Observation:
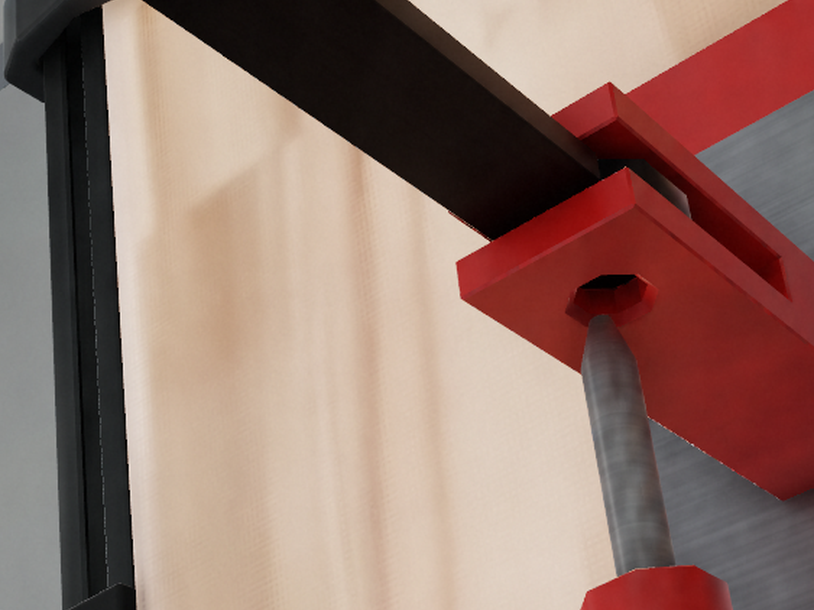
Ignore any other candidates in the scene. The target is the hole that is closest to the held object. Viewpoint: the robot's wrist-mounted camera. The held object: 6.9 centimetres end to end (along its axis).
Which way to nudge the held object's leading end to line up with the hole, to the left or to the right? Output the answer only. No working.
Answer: right

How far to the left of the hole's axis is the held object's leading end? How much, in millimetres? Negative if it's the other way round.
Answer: +2

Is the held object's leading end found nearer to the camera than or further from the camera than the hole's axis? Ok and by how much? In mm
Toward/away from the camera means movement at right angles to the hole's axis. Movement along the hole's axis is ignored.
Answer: 2 mm further

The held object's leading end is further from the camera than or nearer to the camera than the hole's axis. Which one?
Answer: further
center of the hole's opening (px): [611, 300]
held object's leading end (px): [600, 319]
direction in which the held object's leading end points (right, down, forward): [-0.17, -0.87, 0.46]
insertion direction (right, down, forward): [-0.17, -0.88, 0.45]
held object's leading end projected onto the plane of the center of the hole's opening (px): [599, 315]
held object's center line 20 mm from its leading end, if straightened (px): [630, 483]
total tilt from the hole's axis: 1°
